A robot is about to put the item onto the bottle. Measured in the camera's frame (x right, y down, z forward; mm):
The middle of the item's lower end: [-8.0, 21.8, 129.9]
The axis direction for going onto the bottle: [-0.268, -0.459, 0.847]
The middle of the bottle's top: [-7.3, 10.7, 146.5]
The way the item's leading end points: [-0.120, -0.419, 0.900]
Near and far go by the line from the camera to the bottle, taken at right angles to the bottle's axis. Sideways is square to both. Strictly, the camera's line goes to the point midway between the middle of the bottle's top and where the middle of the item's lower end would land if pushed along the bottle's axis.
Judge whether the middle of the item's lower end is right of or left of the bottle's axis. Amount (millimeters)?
left, 6.3 mm
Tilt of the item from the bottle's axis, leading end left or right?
right
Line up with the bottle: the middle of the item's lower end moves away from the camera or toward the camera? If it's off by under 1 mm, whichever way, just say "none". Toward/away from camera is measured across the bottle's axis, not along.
none
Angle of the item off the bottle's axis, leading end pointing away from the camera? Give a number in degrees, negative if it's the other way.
6
